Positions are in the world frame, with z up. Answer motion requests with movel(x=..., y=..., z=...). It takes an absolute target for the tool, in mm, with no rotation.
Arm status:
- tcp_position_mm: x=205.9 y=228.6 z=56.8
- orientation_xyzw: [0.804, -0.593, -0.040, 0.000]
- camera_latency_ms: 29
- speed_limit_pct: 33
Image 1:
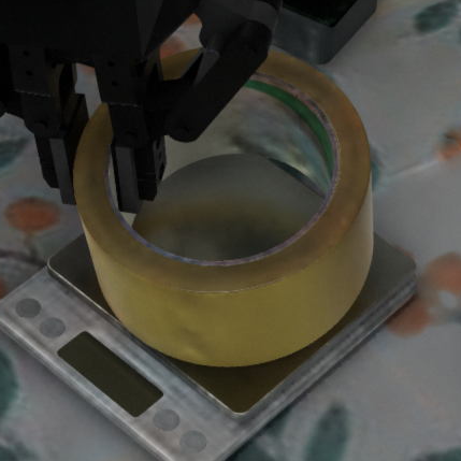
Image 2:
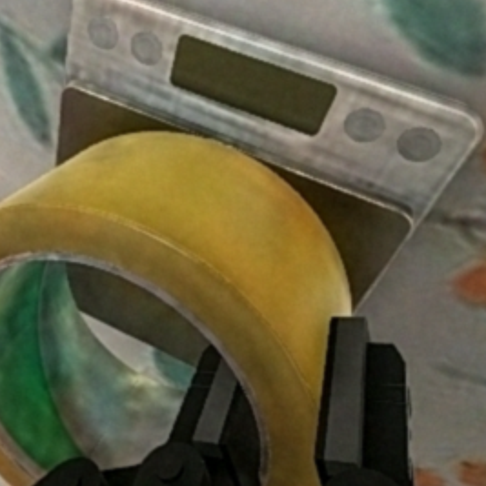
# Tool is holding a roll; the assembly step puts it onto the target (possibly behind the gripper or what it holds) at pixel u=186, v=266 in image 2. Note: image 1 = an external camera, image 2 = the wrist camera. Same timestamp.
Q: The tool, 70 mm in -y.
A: movel(x=205.9, y=158.6, z=56.8)
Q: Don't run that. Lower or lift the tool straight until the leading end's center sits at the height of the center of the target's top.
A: movel(x=205.9, y=228.6, z=45.5)
